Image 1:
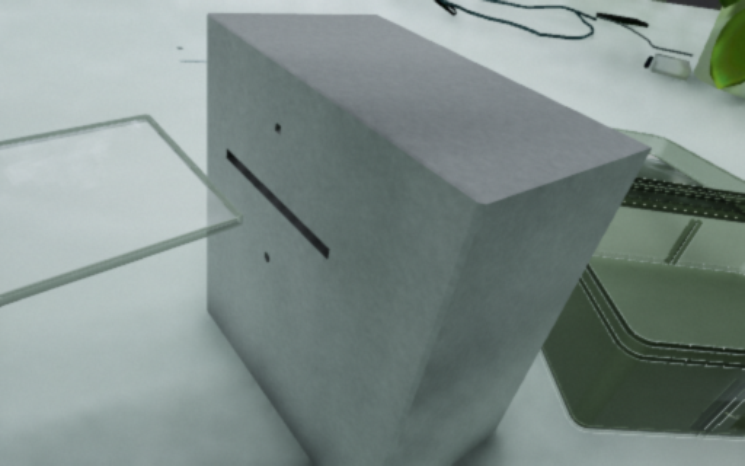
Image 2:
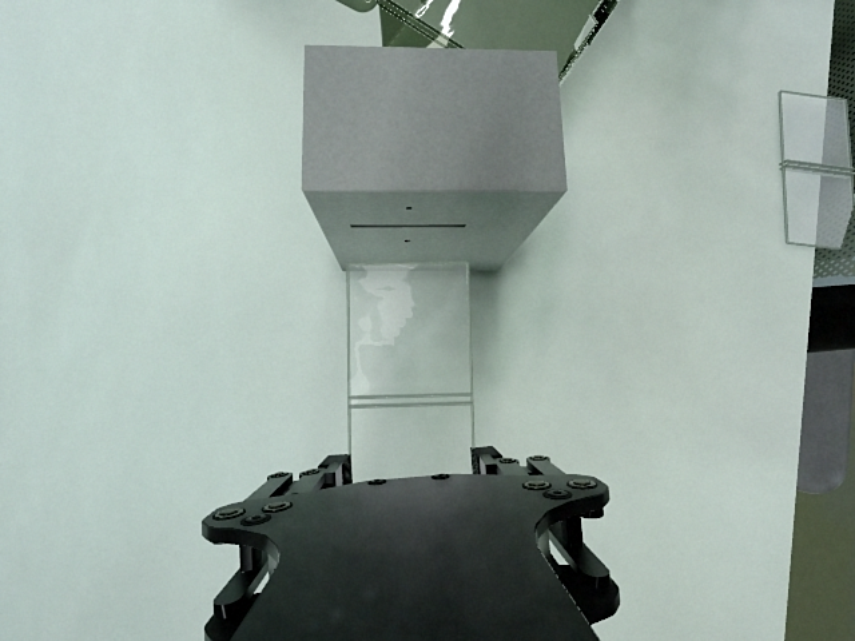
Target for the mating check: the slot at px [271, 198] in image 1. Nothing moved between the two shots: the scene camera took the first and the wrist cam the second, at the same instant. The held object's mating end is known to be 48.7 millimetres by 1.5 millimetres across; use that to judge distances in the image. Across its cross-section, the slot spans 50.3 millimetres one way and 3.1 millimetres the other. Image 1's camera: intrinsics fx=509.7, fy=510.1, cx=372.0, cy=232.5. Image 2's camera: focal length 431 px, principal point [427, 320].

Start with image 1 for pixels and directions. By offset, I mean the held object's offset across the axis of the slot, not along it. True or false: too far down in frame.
False
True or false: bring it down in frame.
True
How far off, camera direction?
7.4 mm too close to the camera.
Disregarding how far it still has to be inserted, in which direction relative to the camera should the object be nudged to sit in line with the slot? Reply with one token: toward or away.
away
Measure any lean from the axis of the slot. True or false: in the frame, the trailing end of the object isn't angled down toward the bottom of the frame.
False
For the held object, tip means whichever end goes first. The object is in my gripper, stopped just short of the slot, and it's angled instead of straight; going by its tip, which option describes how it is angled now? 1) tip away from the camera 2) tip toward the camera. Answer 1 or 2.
2
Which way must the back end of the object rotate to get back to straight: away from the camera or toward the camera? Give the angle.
Toward the camera, 3°
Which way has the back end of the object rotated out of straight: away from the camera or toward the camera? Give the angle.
Away from the camera, 3°
